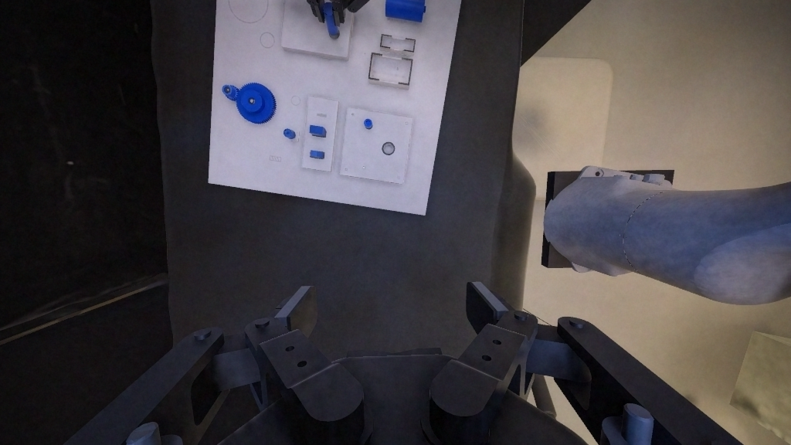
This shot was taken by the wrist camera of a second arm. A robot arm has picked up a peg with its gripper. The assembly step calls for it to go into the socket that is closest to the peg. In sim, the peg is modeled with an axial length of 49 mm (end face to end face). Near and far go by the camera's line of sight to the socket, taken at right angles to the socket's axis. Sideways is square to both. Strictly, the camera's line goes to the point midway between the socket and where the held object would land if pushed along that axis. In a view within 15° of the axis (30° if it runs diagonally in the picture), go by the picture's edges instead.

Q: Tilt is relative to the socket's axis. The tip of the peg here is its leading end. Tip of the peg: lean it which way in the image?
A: Right

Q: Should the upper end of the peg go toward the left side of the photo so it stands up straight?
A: Yes
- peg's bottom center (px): (333, 29)
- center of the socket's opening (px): (334, 33)
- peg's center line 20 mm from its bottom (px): (331, 21)
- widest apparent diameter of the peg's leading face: 12 px
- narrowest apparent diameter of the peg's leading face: 10 px
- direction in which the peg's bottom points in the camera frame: [-0.13, -0.17, 0.98]
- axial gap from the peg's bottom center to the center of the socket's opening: 9.3 mm
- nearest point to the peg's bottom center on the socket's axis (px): (332, 29)
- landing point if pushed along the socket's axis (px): (334, 33)
